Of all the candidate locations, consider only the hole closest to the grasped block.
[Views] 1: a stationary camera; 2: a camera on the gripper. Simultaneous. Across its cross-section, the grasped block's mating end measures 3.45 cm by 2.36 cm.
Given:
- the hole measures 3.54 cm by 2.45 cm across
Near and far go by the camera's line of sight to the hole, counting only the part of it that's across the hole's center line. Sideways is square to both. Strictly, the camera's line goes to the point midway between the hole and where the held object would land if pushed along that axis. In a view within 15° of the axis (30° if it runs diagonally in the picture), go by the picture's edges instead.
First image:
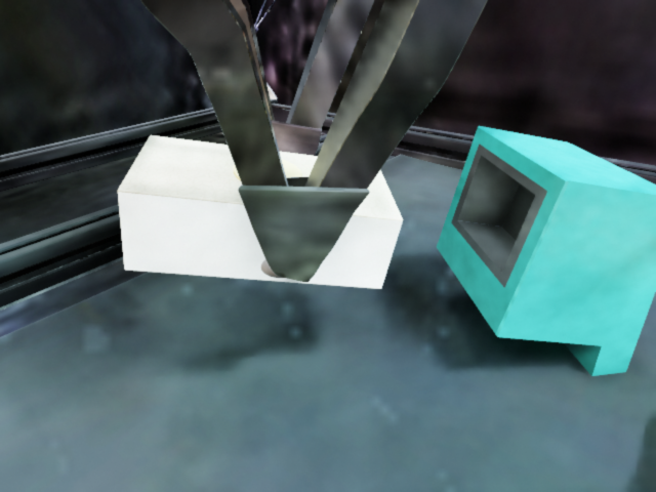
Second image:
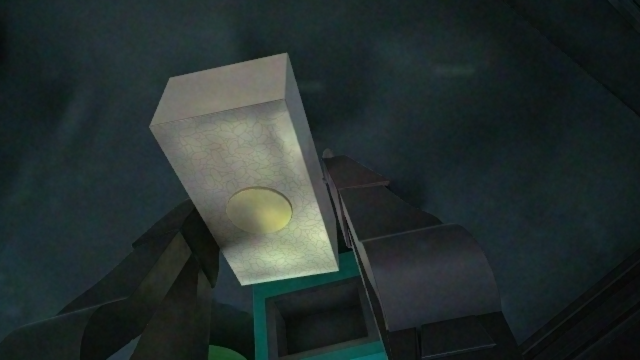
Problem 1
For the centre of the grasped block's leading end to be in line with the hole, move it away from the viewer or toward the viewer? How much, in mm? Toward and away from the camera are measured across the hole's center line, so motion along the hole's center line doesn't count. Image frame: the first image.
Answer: 1.5 mm toward
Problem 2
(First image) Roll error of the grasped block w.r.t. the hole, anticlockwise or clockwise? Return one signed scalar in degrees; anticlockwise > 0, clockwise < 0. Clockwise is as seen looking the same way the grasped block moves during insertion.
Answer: -6
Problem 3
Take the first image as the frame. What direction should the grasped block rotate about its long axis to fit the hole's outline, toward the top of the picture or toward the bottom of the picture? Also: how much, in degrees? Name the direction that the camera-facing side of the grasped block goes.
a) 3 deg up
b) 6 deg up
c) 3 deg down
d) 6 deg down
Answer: b
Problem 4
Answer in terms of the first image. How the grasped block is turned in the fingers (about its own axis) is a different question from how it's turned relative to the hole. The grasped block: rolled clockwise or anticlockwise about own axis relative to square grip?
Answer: clockwise
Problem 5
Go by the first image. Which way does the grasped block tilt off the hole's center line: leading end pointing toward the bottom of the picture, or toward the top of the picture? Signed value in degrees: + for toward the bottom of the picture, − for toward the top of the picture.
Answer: -2
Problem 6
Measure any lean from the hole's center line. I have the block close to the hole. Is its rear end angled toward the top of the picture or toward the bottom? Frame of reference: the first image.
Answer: Bottom
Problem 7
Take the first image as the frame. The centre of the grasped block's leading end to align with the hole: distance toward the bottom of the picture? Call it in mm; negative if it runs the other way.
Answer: -8.7
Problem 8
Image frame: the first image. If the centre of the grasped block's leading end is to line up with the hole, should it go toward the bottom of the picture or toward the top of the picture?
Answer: up
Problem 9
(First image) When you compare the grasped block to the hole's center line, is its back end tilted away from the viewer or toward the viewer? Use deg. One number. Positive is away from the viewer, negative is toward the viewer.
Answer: 1
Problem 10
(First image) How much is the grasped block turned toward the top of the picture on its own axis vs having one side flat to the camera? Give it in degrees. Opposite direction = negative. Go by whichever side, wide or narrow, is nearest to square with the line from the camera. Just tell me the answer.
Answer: -30
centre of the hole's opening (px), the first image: (490, 209)
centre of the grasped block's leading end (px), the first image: (379, 223)
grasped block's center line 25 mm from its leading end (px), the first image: (298, 214)
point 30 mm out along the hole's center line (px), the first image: (400, 196)
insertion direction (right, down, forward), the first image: [0.97, 0.12, 0.20]
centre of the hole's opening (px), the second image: (318, 318)
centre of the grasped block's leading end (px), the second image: (290, 251)
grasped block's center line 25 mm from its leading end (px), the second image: (270, 204)
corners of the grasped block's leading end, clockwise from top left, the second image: (247, 233), (335, 219), (339, 271), (241, 286)
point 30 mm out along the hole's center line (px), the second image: (301, 276)
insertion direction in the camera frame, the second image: [0.21, 0.69, 0.69]
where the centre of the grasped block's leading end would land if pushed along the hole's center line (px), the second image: (311, 300)
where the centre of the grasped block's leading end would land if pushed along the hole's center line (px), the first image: (483, 236)
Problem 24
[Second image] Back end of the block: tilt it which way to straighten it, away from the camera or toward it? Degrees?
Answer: Toward the camera, 2°
